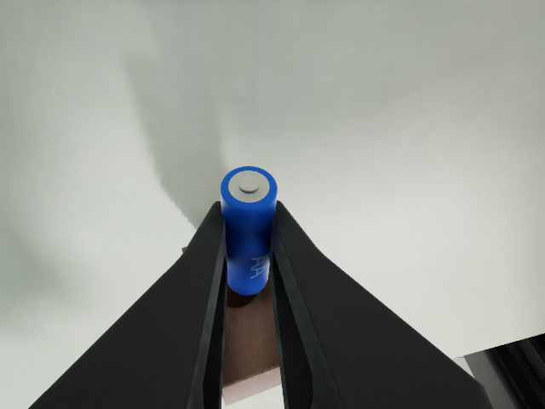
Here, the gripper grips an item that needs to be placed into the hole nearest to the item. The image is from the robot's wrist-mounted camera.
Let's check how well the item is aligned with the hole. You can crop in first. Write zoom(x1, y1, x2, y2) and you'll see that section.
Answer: zoom(160, 170, 330, 340)
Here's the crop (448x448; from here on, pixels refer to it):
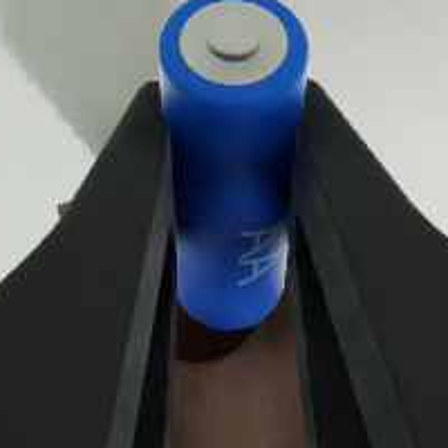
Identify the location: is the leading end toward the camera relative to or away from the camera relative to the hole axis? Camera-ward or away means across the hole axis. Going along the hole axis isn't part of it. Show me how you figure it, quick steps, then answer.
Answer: Leading end at (229, 281), hole at (200, 306)
Gap along the axis ≈ 3.6 mm
Pushed straight in, it lands at (229, 293)
Its miss has a component of 12.6 px away from the camera
Scale that way ≈ 7.11 px/mm
Offset = 12.6 / 7.11 = 1.8 mm
=> Away
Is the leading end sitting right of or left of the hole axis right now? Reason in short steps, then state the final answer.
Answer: Leading end at (229, 281), hole at (200, 306)
Gap along the axis ≈ 3.6 mm
Pushed straight in, it lands at (229, 293)
Its miss has a component of 29.1 px right
Scale that way ≈ 7.61 px/mm
Offset = 29.1 / 7.61 = 3.8 mm
=> Right
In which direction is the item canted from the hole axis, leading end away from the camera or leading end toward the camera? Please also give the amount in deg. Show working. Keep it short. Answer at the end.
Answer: Leading end at (229, 281)
50 mm back along its center line: (233, 35)
If it were straight, that would be at (233, 49)
The difference has a component of 13.9 px away from the camera
At about 8.72 px/mm, that's 13.9 / 8.72 = 1.6 mm
Its tail end leans asin(1.6 / 50) = 2° that way, so its leading end points toward the camera
=> 2° toward
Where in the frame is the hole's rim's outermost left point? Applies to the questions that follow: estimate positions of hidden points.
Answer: (141, 308)
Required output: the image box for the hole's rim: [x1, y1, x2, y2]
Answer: [142, 254, 257, 362]
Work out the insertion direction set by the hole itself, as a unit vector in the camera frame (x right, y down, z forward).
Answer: [-0.06, 0.57, 0.82]
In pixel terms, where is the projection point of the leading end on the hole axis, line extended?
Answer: (199, 295)
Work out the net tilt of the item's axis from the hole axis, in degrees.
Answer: 2
